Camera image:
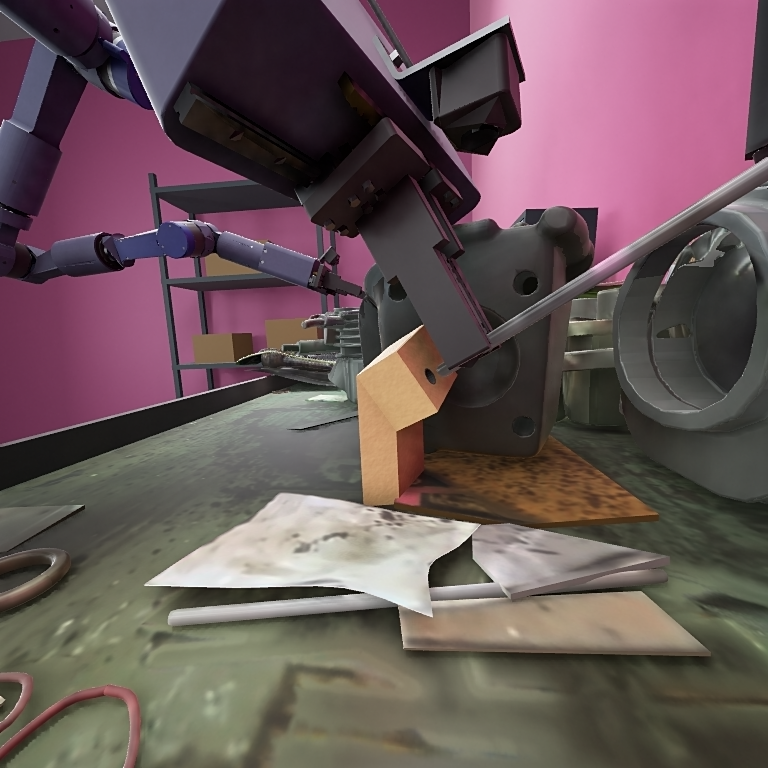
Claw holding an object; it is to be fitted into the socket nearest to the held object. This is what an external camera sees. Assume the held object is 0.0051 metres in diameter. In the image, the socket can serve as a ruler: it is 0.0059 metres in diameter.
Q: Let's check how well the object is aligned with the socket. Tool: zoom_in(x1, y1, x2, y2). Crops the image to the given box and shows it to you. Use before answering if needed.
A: zoom_in(380, 330, 480, 430)
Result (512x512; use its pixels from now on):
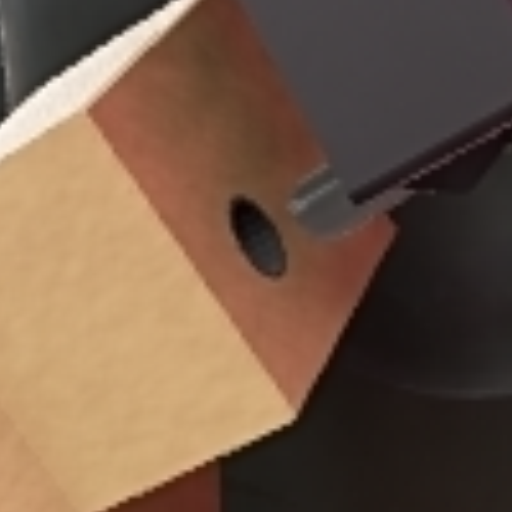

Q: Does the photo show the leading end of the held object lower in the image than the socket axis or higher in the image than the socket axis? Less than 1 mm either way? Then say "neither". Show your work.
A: Leading end at (308,216), socket at (257,237)
Gap along the axis ≈ 4.5 mm
Pushed straight in, it lands at (258,243)
Its miss has a component of 6.0 px toward the bottom of the picture
Scale that way ≈ 13.42 px/mm
Offset = 6.0 / 13.42 = 0.4 mm
Answer: neither

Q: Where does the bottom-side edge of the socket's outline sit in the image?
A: (276,272)

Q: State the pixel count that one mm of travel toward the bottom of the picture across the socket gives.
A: 13.4

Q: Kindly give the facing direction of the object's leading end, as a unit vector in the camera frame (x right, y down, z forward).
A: [-0.70, 0.47, 0.53]

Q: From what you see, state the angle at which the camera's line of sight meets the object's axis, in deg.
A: 66°

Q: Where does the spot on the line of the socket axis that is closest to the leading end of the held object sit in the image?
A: (306,210)
